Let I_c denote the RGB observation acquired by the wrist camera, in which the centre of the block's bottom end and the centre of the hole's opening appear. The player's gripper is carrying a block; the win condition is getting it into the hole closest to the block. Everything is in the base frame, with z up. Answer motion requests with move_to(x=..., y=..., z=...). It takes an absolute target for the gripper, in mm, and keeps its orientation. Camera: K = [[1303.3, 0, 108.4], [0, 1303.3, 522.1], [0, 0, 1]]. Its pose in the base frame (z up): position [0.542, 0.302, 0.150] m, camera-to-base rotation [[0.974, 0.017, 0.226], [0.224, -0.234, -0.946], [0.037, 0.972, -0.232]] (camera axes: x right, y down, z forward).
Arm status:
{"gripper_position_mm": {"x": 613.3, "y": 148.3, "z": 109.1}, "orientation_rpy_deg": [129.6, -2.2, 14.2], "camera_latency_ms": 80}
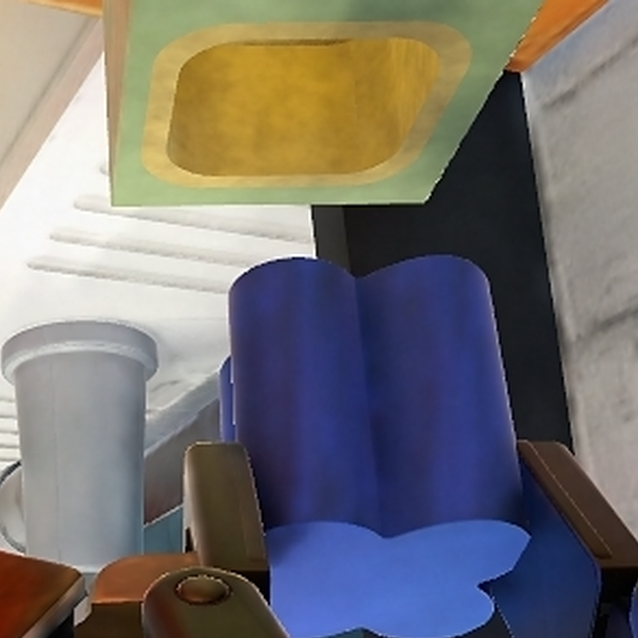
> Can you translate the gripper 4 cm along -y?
move_to(x=613.3, y=108.3, z=109.1)
